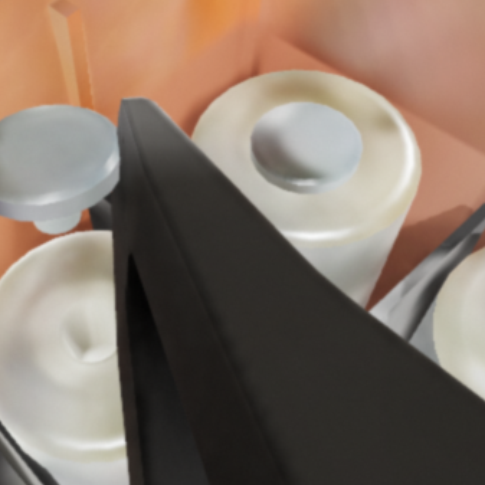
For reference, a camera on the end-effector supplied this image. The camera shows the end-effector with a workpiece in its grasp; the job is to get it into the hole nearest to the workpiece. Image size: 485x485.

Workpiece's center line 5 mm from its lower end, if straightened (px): [50, 190]
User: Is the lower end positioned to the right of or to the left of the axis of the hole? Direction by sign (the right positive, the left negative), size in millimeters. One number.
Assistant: -0.3
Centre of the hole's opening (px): [91, 331]
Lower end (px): [57, 217]
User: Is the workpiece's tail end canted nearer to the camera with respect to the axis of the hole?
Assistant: No
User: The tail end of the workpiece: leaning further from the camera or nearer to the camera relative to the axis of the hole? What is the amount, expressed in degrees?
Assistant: Further, 13°
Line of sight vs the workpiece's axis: 47°
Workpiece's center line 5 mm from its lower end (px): [50, 182]
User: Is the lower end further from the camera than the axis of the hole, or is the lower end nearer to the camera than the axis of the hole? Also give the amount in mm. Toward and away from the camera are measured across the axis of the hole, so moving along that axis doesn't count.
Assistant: Further, 1.7 mm
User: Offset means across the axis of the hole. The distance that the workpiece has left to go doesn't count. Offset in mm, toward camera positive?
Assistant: -1.7 mm
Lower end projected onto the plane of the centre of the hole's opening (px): [85, 320]
